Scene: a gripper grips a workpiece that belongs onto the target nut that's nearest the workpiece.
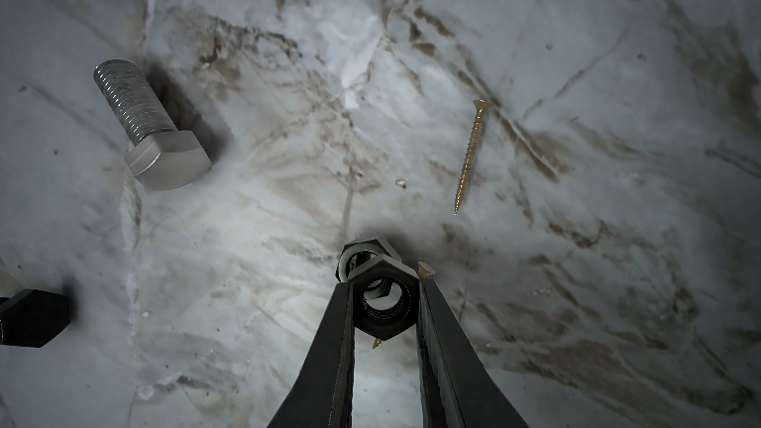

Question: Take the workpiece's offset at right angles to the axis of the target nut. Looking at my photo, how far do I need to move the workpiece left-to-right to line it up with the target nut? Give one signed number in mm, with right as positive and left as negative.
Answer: -7.4 mm
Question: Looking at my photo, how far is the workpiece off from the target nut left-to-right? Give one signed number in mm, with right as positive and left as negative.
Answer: +7.4 mm
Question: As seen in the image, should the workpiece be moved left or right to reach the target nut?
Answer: Left
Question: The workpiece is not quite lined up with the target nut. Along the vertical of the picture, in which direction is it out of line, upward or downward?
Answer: Downward
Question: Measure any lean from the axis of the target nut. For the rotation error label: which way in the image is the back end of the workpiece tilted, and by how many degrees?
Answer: Right, 10.2°
